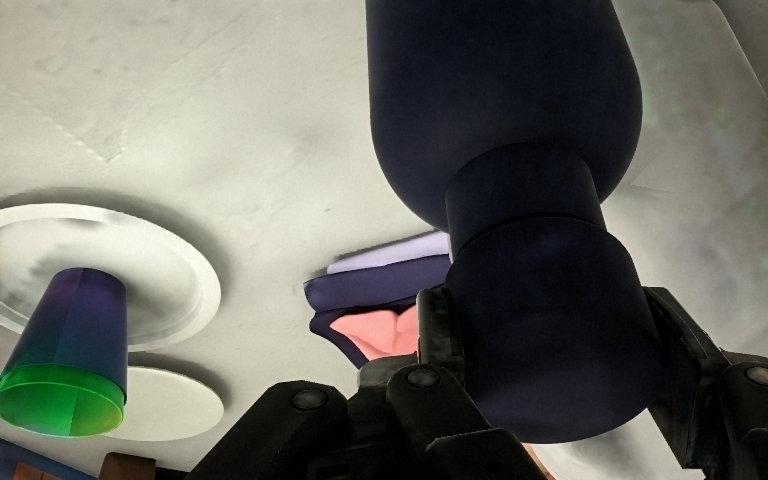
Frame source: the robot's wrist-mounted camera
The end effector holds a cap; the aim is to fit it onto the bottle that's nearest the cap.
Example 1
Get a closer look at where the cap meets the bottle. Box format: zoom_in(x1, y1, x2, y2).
zoom_in(340, 130, 680, 470)
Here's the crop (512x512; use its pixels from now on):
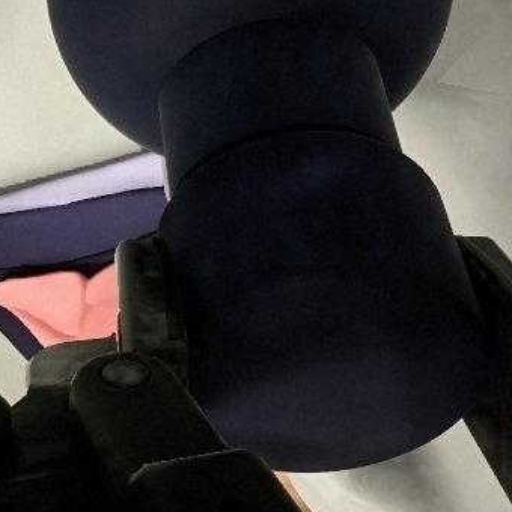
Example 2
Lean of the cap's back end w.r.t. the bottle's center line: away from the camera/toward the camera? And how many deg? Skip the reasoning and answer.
toward, 10°
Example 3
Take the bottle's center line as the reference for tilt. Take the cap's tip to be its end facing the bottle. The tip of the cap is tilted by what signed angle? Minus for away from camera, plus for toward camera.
-10°
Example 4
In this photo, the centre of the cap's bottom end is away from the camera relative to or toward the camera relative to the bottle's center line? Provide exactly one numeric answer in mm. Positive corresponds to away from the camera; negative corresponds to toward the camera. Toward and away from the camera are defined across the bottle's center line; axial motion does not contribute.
-2.3
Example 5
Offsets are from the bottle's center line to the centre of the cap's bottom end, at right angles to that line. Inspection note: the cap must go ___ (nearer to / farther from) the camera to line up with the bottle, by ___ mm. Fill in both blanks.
Farther from, 2.3 mm
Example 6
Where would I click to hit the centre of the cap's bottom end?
(297, 236)
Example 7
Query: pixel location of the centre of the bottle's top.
(288, 199)
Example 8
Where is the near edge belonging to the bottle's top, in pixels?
(274, 126)
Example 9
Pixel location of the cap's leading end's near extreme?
(276, 131)
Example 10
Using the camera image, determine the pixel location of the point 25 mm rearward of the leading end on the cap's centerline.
(324, 371)
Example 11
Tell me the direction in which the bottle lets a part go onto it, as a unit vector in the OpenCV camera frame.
[-0.04, -0.79, 0.62]
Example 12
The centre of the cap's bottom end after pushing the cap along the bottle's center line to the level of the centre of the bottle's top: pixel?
(288, 190)
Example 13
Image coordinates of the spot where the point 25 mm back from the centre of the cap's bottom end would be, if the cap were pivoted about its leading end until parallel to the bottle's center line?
(327, 388)
